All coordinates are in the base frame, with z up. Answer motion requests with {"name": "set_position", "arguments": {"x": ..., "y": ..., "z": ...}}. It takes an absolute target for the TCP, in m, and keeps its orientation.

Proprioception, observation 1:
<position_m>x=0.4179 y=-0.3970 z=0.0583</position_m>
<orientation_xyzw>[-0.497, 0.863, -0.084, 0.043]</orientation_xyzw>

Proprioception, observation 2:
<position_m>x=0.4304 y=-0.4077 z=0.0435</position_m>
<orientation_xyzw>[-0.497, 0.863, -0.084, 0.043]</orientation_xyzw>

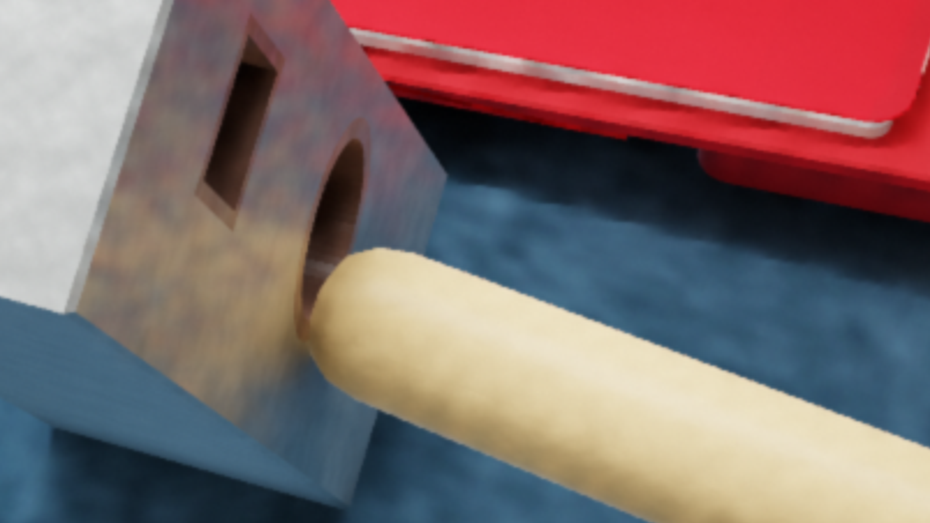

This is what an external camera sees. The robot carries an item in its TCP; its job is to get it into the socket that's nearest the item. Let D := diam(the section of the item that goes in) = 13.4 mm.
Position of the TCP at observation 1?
x=0.4179 y=-0.3970 z=0.0583
